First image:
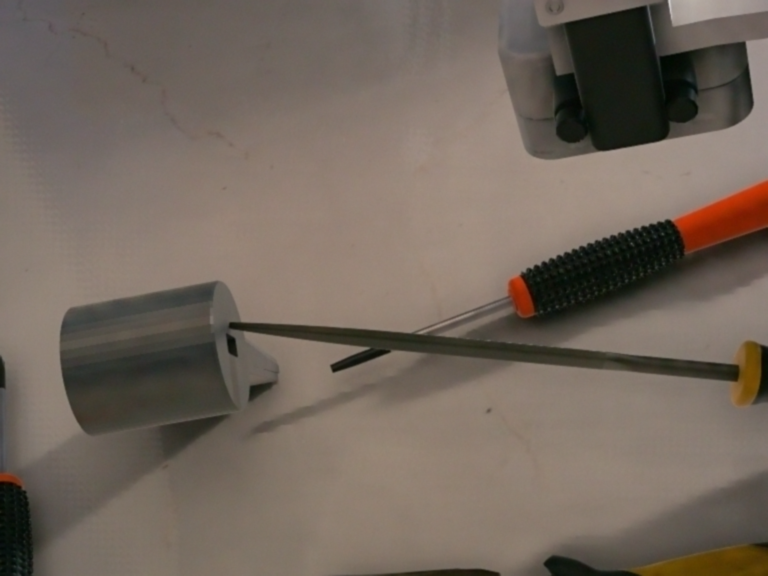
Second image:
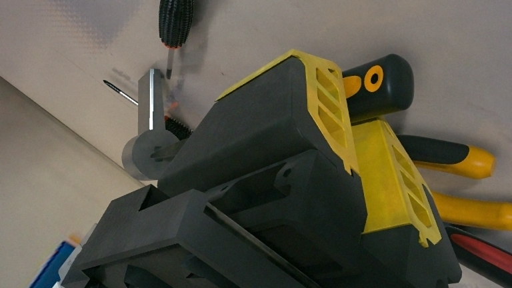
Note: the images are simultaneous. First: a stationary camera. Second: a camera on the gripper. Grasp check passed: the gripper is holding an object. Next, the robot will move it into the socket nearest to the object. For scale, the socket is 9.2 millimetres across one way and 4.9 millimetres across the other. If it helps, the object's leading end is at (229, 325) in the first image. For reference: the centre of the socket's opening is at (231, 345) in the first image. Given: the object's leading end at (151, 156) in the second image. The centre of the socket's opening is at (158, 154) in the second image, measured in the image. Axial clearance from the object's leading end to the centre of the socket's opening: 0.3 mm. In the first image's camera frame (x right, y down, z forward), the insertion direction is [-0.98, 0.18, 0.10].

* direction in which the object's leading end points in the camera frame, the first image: [-0.99, -0.09, 0.08]
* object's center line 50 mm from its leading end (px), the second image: (197, 142)
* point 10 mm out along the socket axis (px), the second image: (162, 152)
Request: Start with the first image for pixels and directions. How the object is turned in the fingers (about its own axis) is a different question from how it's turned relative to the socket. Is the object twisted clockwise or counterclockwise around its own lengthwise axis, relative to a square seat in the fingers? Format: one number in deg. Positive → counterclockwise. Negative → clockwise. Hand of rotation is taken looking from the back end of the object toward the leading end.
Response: 24
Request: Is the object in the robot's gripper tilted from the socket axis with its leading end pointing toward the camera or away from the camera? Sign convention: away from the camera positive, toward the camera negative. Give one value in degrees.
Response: -2
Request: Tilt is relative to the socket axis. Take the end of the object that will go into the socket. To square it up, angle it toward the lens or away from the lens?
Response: Away from the lens
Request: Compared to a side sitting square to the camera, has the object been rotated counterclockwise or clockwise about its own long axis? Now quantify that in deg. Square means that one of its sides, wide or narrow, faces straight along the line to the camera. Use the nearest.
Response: clockwise, 20°
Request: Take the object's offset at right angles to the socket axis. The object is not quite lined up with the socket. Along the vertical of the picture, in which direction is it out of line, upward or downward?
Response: Upward
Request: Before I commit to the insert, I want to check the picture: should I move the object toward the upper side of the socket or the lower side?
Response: Move it toward the lower side in the picture.
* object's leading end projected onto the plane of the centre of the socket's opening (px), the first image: (227, 325)
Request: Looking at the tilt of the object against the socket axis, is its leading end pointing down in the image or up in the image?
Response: up
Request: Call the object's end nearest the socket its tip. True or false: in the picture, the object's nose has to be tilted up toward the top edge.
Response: False
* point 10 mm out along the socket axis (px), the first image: (274, 337)
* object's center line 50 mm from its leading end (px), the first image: (446, 346)
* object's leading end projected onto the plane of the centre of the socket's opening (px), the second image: (151, 156)
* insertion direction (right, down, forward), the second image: [-0.42, 0.09, 0.90]
